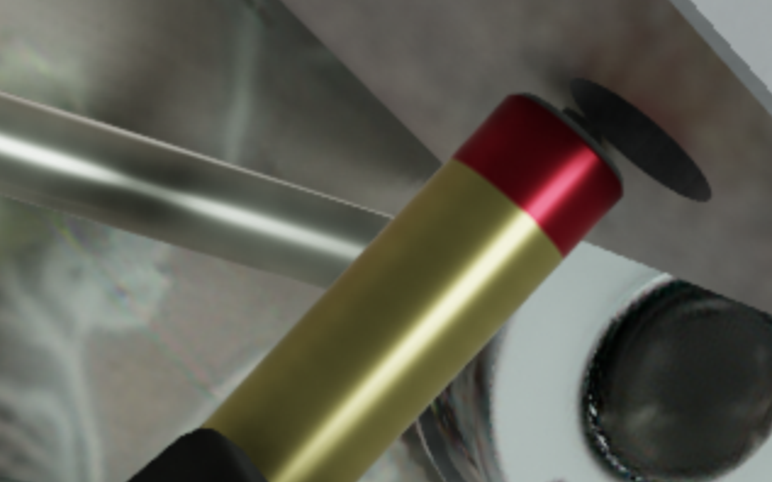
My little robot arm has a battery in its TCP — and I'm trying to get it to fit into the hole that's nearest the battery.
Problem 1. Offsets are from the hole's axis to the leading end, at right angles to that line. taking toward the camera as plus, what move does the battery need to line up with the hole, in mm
+4.5 mm

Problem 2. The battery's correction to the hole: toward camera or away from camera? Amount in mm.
Toward camera, 4.5 mm.

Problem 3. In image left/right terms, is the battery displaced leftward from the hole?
Yes

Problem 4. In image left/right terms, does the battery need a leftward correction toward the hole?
No

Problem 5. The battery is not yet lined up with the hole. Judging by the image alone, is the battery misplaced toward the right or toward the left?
Toward the left
